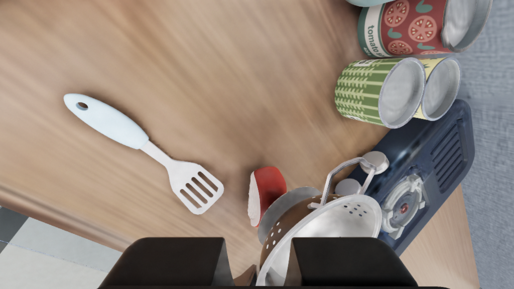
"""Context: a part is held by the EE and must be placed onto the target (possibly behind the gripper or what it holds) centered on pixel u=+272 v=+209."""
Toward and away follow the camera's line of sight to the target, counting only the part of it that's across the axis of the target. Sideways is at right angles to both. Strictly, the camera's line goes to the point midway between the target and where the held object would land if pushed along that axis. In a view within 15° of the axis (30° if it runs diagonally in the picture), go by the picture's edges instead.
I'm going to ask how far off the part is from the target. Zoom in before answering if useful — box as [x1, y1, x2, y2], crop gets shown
[240, 160, 360, 280]
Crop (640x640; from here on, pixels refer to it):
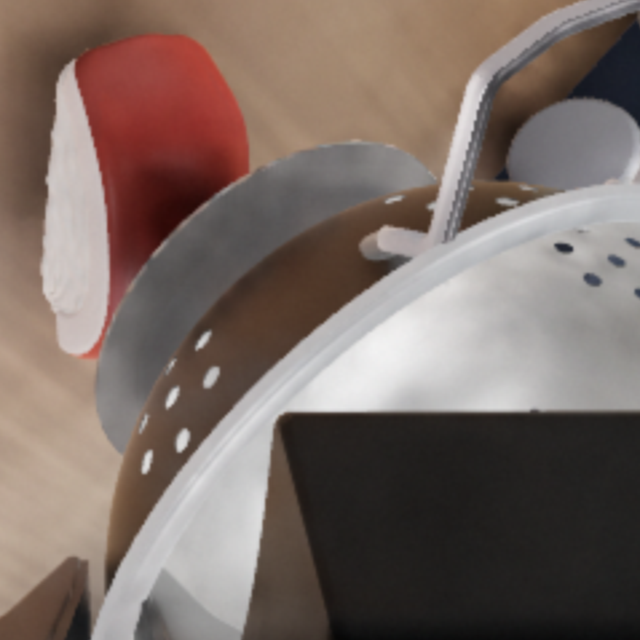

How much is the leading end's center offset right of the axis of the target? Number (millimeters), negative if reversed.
6.6

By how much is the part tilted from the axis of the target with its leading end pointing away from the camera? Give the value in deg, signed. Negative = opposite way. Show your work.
Leading end at (278, 312)
10 mm back along its center line: (318, 361)
If it were straight, that would be at (319, 354)
The difference has a component of 4.7 px farther from the camera
At about 4.67 px/mm, that's 4.7 / 4.67 = 1.0 mm
Its tail end leans asin(1.0 / 10) = 6° that way, so its leading end points closer to the camera
=> -6

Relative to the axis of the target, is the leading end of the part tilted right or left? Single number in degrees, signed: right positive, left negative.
4

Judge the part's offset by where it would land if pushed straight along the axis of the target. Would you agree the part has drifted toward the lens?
Yes

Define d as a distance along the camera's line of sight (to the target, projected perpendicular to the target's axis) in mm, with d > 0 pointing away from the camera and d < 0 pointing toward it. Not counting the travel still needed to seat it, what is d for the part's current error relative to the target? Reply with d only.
-1.7
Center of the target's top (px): (175, 263)
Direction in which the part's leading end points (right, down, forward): [-0.43, -0.41, 0.80]
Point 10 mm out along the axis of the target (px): (206, 299)
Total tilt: 7°
